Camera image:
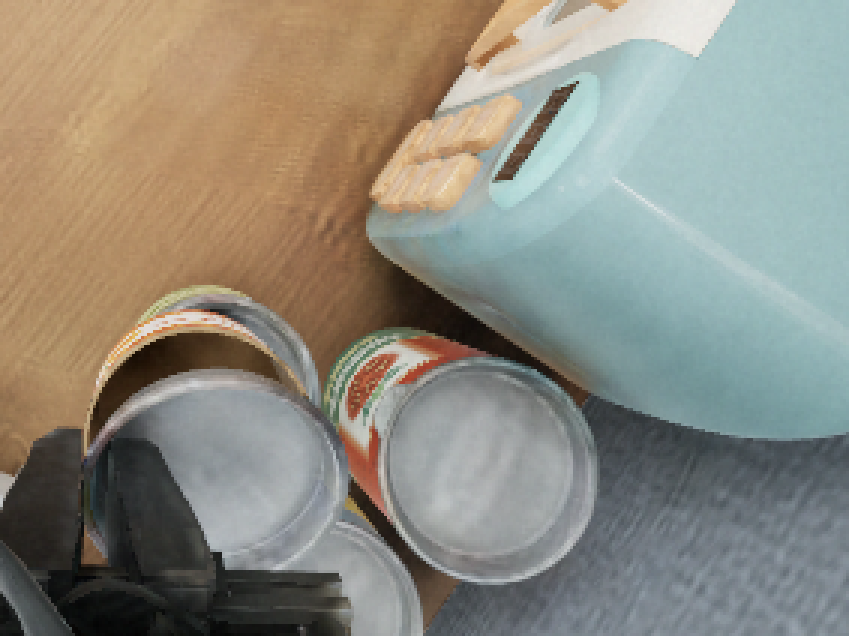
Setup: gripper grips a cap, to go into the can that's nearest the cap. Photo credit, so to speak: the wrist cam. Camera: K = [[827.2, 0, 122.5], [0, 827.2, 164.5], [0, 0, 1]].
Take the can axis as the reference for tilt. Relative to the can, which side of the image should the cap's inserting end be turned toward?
Right
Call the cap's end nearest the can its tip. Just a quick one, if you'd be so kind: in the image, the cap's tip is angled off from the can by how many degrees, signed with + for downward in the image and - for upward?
-27°
